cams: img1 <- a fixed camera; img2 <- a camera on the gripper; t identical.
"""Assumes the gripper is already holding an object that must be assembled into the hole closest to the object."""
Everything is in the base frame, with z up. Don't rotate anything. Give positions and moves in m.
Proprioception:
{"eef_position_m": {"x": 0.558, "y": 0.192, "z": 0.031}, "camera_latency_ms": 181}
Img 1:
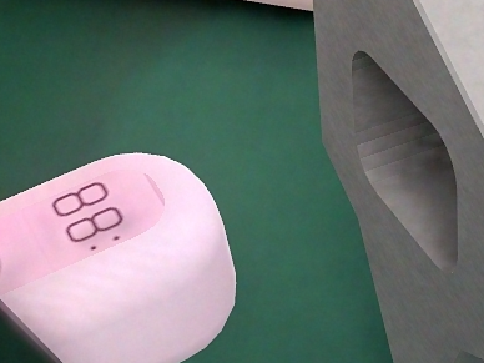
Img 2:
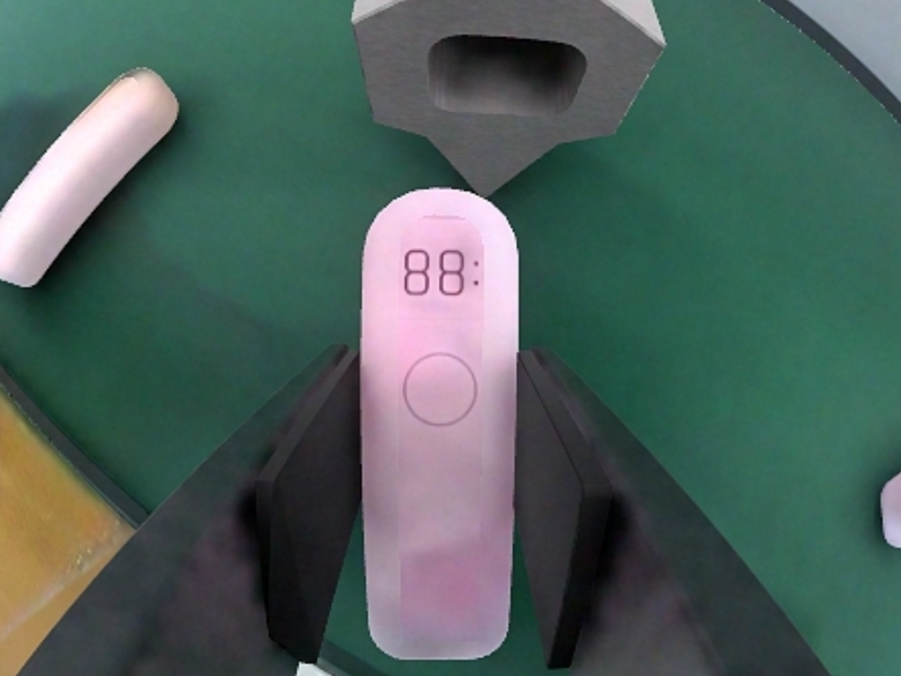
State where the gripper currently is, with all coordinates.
{"x": 0.558, "y": 0.192, "z": 0.031}
